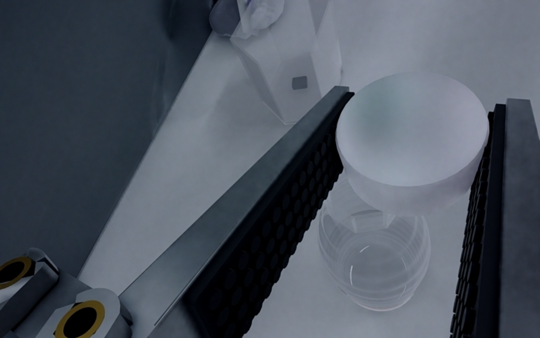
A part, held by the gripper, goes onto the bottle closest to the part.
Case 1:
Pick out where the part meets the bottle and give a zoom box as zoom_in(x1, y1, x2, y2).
zoom_in(210, 0, 540, 330)
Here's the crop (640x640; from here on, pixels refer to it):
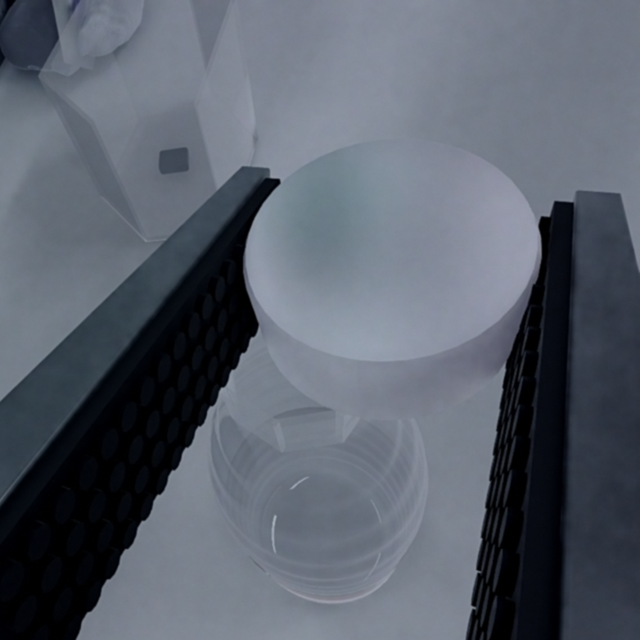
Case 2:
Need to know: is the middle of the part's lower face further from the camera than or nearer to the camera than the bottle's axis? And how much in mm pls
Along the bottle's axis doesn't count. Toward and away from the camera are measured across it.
0.2 mm nearer
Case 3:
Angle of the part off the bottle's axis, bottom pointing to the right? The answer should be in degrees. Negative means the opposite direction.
4
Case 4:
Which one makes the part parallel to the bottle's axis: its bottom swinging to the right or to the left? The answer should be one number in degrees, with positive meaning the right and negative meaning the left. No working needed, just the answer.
-4
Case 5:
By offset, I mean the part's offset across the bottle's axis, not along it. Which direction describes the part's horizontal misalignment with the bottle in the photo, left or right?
Right
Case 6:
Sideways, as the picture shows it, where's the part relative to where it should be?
Too far right
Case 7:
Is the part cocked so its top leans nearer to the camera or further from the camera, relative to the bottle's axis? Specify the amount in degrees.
3° further
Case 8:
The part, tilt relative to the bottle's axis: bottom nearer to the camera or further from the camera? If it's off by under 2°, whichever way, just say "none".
nearer
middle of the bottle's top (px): (291, 349)
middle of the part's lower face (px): (381, 315)
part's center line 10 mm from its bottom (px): (380, 278)
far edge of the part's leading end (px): (377, 223)
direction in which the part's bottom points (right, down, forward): [0.35, 0.47, 0.81]
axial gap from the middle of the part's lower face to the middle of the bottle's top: 12.7 mm
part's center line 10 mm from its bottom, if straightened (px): (386, 281)
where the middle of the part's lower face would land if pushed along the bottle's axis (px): (376, 350)
